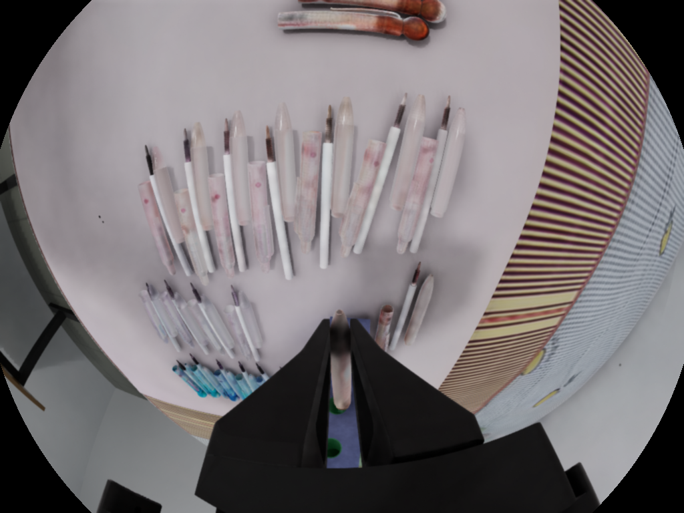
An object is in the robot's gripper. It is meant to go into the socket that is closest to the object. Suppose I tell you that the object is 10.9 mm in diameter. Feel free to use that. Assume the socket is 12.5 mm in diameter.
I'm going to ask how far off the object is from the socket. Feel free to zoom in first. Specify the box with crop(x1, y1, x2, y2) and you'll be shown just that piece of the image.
crop(290, 340, 390, 440)
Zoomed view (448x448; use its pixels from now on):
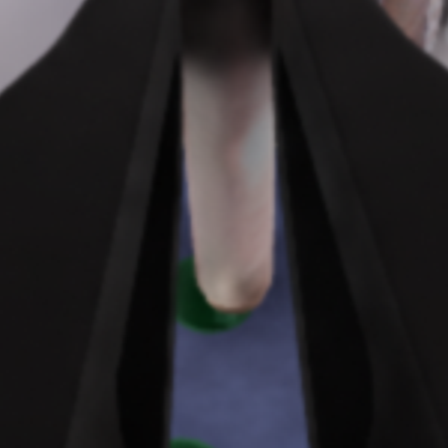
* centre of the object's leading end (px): [234, 288]
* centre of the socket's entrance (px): [210, 292]
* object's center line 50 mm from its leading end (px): [228, 101]
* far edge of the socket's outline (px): [208, 255]
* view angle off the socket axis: 22 degrees
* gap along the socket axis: 1.2 mm
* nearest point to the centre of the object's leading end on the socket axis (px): [210, 289]
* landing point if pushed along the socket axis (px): [235, 290]
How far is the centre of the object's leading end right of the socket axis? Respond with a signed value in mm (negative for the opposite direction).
3.6
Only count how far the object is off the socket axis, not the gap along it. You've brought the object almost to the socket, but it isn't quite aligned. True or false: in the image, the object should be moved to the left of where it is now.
True
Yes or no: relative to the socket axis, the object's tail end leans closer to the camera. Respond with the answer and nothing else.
no
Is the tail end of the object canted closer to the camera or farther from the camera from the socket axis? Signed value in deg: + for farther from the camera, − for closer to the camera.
4
